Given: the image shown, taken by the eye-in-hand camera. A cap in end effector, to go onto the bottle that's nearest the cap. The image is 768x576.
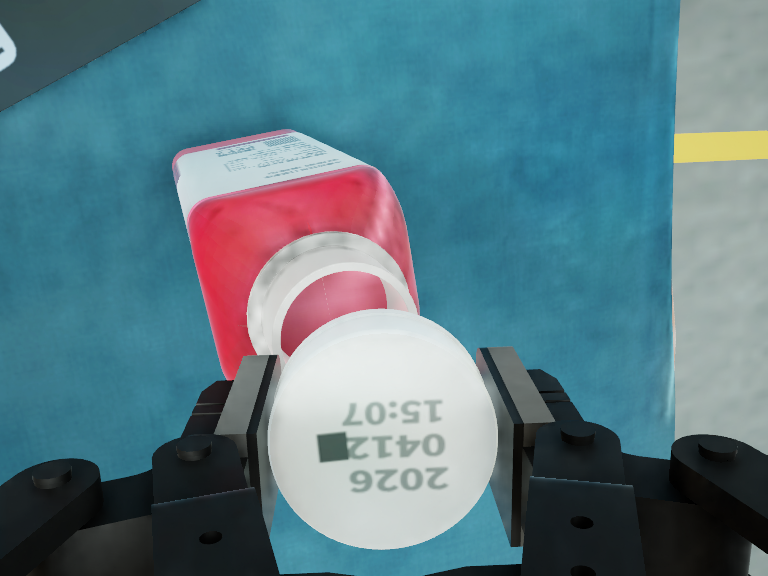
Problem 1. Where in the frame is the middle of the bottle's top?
(347, 335)

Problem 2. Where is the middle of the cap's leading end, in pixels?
(380, 412)

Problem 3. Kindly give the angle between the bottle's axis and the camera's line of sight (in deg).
23°

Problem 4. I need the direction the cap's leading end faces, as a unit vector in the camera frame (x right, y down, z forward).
[-0.03, -0.17, 0.98]

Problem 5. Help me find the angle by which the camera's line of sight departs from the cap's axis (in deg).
19°

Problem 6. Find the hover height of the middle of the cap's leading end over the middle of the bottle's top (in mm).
30 mm

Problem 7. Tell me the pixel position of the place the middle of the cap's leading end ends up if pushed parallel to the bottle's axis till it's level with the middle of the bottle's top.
(344, 358)

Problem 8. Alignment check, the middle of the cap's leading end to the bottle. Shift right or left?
Right

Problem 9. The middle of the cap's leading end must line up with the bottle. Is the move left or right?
Right

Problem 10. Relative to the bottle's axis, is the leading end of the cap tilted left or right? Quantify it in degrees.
Right, 14°

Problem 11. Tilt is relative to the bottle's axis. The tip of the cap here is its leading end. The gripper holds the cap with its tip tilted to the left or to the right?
The tip is tilted to the right.

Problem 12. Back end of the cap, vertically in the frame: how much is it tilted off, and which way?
6°, up

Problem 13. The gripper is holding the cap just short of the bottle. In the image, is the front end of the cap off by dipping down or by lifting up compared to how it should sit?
down

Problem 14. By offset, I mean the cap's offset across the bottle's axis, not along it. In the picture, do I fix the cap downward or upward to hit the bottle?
Fix it upward in the picture.
